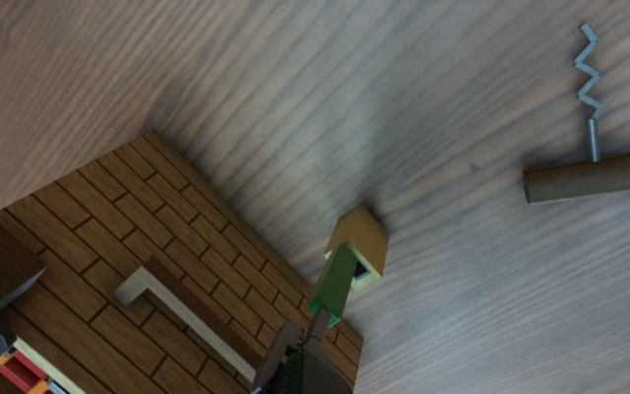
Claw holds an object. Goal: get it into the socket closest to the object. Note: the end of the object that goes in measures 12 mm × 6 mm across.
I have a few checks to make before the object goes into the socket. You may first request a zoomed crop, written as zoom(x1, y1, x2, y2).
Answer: zoom(280, 200, 420, 340)
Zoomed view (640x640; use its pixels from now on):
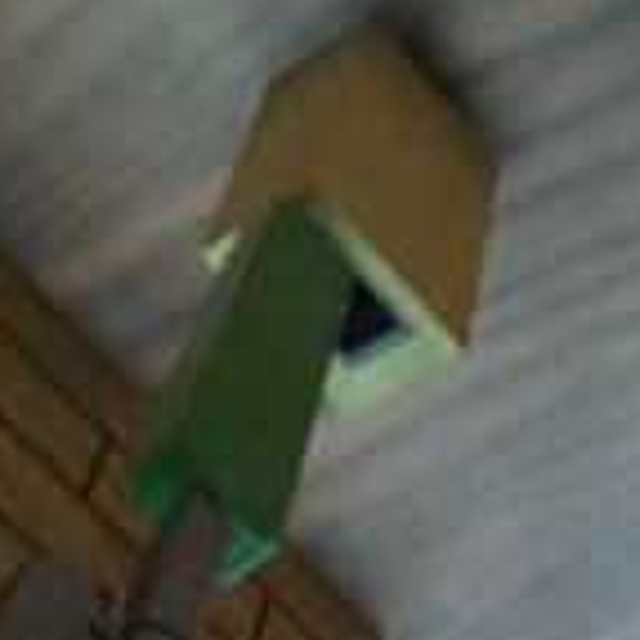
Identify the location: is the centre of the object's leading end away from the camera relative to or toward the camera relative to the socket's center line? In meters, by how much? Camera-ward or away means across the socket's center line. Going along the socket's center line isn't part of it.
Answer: Toward, 0.009 m
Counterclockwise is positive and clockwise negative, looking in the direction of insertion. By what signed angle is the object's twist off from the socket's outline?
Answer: +5°
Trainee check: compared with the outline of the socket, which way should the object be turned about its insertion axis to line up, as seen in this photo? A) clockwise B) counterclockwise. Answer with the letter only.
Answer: A
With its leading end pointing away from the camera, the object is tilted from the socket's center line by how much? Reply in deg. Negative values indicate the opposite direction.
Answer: 14
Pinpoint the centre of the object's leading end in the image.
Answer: [300, 245]
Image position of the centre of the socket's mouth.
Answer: [334, 296]
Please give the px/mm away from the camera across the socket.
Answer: 7.5
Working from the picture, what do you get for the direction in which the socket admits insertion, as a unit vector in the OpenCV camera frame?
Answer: [0.24, -0.43, 0.87]
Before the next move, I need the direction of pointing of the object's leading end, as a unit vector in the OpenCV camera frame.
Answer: [0.19, -0.21, 0.96]
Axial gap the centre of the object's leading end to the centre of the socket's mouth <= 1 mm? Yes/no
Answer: No
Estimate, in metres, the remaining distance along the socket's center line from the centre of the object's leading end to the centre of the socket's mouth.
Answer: 0.005 m
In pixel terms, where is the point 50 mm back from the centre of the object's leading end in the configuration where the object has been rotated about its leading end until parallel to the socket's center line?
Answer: [191, 572]
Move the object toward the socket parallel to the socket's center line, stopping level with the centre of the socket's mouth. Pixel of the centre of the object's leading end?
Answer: [309, 217]
